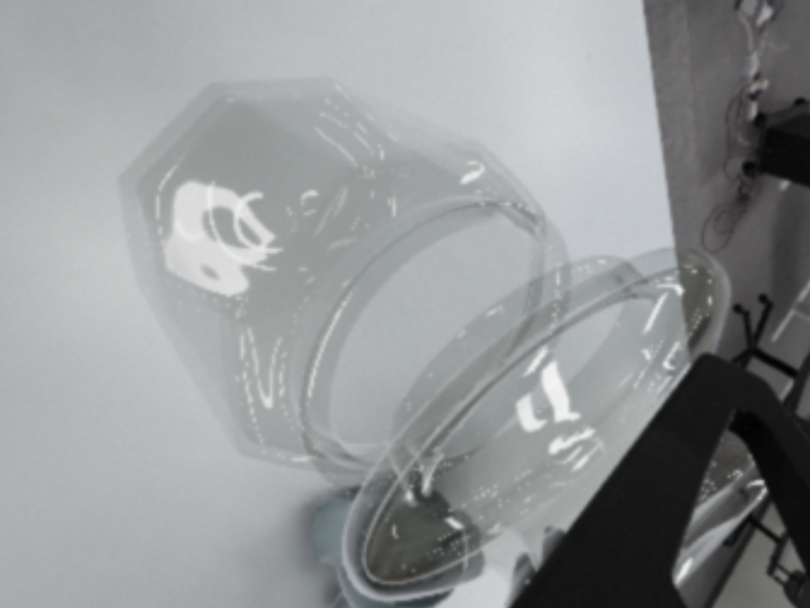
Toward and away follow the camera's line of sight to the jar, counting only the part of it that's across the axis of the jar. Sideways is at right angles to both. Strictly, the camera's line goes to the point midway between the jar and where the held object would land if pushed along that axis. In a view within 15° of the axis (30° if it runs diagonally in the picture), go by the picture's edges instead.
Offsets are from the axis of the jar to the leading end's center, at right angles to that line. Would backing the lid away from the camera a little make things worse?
No

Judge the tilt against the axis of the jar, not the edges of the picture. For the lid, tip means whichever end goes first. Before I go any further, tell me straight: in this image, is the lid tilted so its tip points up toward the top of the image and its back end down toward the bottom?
Yes

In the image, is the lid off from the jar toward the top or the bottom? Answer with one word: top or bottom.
top

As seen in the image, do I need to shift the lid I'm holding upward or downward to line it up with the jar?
downward

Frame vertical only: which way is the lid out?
Toward the top
